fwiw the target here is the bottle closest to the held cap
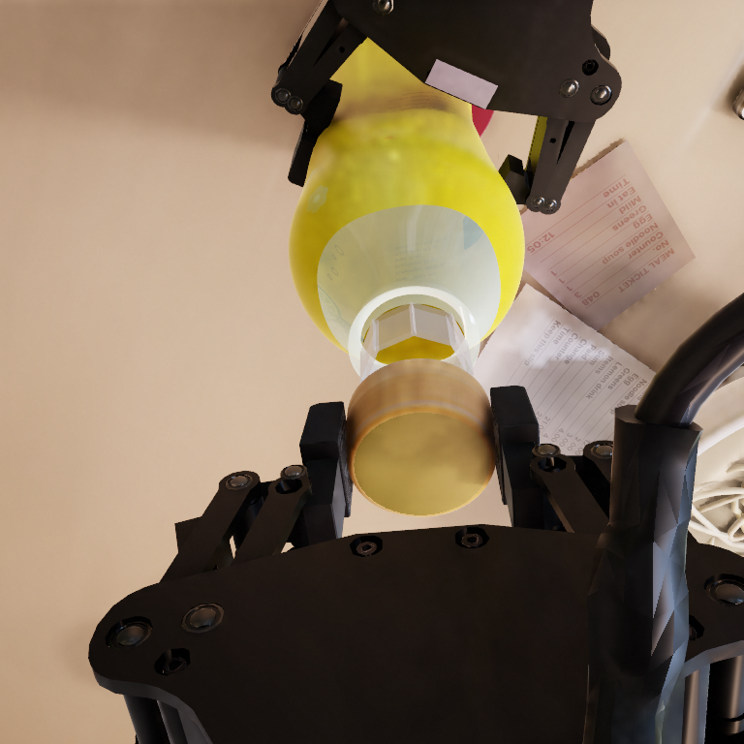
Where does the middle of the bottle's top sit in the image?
(416, 378)

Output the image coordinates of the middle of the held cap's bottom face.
(418, 416)

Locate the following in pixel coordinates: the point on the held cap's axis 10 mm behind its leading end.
(420, 446)

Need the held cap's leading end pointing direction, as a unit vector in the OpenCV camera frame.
[0.01, -0.57, 0.82]

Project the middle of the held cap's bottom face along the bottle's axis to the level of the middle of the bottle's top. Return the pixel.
(416, 385)

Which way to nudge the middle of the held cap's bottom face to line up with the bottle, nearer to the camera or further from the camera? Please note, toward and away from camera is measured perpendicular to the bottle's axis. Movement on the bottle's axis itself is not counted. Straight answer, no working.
nearer

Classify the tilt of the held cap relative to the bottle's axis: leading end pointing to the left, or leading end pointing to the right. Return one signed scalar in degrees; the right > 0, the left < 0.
0.8
